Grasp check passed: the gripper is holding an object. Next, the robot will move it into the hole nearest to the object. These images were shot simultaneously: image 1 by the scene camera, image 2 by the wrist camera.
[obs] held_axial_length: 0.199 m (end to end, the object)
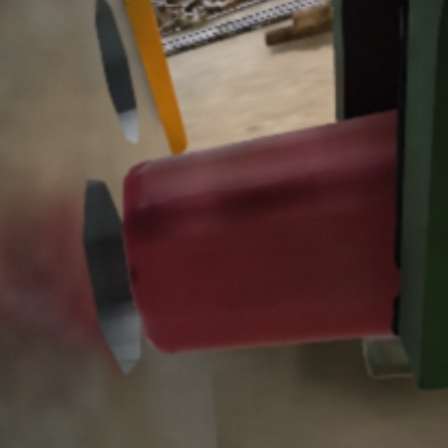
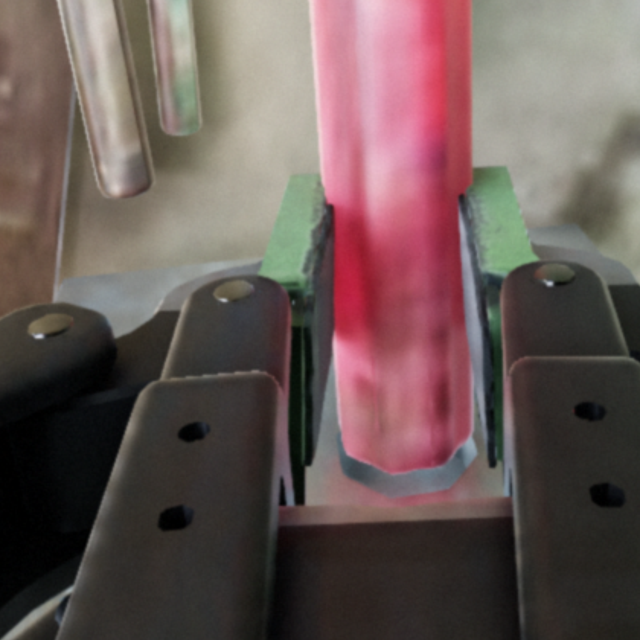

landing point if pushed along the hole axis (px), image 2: [406, 450]
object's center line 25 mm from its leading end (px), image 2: [399, 309]
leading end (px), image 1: [136, 260]
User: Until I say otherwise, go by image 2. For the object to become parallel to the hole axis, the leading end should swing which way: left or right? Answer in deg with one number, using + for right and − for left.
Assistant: -1
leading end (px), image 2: [406, 436]
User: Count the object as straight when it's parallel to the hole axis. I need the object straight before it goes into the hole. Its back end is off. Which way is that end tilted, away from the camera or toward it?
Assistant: Away from the camera.
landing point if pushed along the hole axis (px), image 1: [111, 265]
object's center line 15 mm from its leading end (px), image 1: [271, 239]
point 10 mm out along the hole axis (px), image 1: [197, 259]
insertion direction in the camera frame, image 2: [0.02, 0.92, 0.39]
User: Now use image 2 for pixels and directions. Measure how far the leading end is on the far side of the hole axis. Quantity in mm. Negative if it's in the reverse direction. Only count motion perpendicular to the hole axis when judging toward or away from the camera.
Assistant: -1.6
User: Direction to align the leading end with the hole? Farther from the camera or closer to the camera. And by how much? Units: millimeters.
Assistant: 1.6 mm farther
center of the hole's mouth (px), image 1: [114, 274]
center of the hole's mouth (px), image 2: [405, 444]
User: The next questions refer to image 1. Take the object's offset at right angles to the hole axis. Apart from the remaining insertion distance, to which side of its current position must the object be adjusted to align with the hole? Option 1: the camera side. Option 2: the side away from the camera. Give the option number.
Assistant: 2
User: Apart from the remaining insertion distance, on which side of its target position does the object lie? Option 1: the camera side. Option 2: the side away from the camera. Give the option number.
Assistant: 1
